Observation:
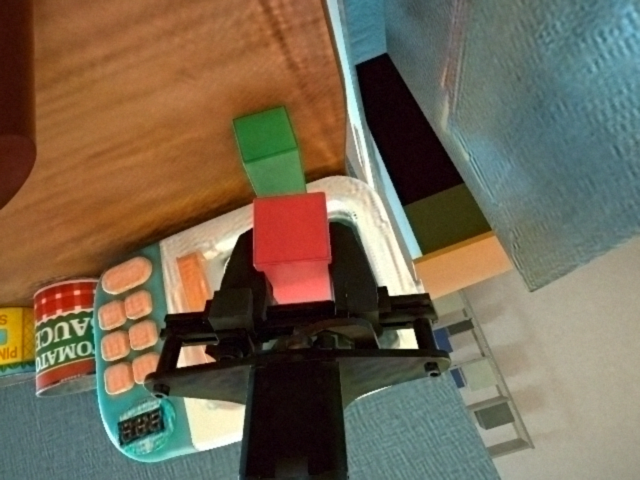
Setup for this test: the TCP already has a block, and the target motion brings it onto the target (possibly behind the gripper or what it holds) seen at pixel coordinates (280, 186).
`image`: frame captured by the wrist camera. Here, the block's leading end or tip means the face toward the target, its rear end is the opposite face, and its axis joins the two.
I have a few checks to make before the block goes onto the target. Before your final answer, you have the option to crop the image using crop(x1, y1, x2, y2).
crop(80, 60, 400, 380)
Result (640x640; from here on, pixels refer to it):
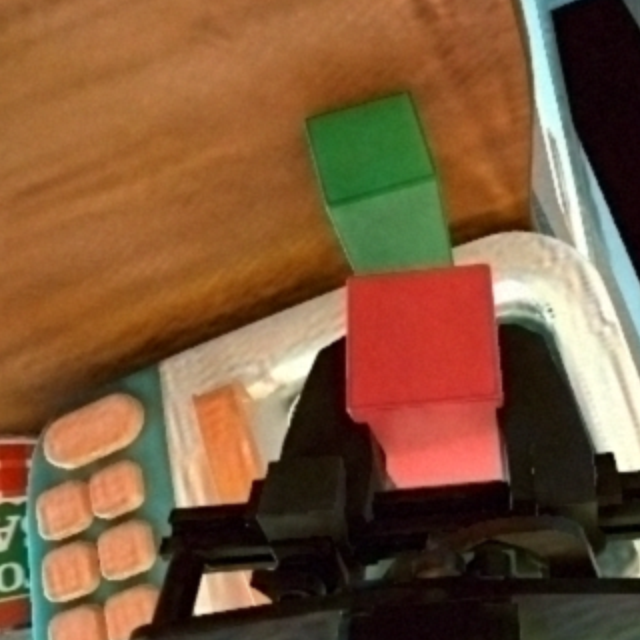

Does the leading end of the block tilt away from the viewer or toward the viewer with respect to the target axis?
away

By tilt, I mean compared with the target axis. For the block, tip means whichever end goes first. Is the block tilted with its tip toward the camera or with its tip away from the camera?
It's tilted 2° with its tip away from the camera.

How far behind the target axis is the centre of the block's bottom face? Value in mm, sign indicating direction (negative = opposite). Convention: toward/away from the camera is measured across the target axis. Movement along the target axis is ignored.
-25.3

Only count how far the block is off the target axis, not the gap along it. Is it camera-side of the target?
Yes.

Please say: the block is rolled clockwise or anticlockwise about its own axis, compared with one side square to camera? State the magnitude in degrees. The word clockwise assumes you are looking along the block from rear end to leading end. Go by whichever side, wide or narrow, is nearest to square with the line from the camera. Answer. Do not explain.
5° anticlockwise

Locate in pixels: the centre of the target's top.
[400, 252]

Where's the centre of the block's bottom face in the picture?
[434, 331]

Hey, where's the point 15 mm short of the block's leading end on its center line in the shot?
[437, 389]

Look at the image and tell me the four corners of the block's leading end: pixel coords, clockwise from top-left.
[345, 274], [490, 260], [501, 373], [393, 383]

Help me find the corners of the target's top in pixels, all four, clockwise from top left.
[324, 207], [440, 175], [459, 286], [370, 311]

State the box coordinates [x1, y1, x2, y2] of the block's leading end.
[345, 260, 501, 383]

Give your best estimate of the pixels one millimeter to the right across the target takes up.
3.5

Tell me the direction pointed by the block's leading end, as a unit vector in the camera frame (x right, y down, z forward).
[-0.07, -0.91, 0.40]

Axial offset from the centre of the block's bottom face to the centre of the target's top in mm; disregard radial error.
38.5 mm

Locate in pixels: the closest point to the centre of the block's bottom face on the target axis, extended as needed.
[435, 371]

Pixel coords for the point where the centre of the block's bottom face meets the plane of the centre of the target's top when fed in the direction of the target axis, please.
[395, 200]
